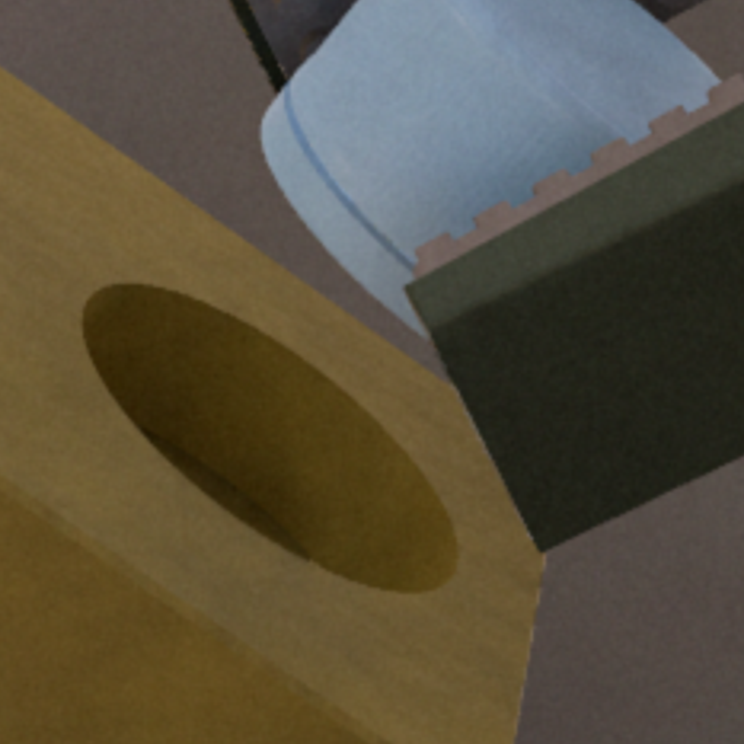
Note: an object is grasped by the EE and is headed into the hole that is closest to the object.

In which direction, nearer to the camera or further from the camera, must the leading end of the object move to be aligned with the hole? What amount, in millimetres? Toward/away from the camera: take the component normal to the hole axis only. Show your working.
Leading end at (444, 260), hole at (273, 435)
Gap along the axis ≈ 19.6 mm
Pushed straight in, it lands at (280, 471)
Its miss has a component of 24.4 px nearer to the camera
Scale that way ≈ 5.27 px/mm
Offset = 24.4 / 5.27 = 4.6 mm
Final answer: 4.6 mm further
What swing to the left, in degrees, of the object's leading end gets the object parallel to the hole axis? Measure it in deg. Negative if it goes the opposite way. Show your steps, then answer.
Leading end at (444, 260)
10 mm back along its center line: (534, 151)
If it were straight, that would be at (531, 149)
The difference has a component of 3.7 px to the right
At about 14.91 px/mm, that's 3.7 / 14.91 = 0.2 mm
Its tail end leans asin(0.2 / 10) = 1° that way, so its leading end points to the left
Final answer: -1
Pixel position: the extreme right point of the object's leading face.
(623, 407)
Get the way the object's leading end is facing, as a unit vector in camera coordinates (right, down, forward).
[-0.61, 0.71, 0.34]
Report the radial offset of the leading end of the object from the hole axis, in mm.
5.0
